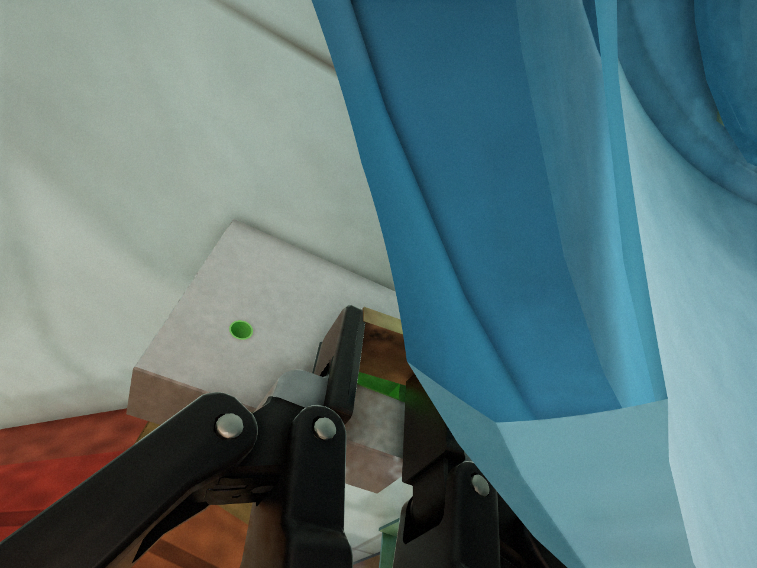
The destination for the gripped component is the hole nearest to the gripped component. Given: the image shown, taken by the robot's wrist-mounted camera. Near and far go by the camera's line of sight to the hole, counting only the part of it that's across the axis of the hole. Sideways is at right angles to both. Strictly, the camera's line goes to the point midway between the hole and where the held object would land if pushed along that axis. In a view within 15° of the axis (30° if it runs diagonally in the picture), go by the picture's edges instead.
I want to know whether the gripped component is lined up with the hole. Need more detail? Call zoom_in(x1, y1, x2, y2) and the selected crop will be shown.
zoom_in(290, 290, 430, 430)
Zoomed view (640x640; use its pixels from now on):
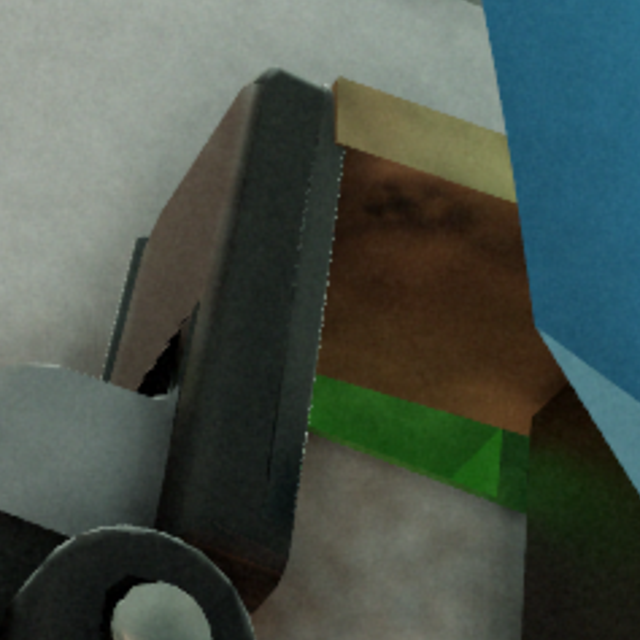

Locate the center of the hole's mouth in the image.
(330, 395)

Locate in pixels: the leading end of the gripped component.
(362, 355)

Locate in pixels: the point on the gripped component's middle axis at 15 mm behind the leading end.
(461, 247)

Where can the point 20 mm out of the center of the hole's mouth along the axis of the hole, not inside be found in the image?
(455, 249)

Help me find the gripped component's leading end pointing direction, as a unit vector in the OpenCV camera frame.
[-0.47, 0.62, 0.63]

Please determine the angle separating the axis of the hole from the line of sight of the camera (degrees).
40 deg

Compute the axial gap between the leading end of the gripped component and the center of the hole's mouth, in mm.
3.8 mm

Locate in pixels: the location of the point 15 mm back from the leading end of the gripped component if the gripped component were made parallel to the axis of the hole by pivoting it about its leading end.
(457, 244)

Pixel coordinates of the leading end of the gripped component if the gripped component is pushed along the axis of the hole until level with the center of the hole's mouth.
(340, 380)

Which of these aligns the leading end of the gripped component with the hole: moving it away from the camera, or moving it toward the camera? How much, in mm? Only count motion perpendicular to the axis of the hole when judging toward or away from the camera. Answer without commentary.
toward, 1.7 mm

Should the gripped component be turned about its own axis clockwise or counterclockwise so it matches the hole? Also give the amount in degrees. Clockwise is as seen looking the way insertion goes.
clockwise, 7 deg

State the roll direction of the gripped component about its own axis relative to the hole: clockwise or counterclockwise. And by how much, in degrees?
counterclockwise, 7 deg

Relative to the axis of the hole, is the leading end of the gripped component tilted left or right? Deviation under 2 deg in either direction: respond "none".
none

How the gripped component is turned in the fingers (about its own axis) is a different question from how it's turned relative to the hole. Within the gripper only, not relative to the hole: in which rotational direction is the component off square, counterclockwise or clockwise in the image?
Counterclockwise
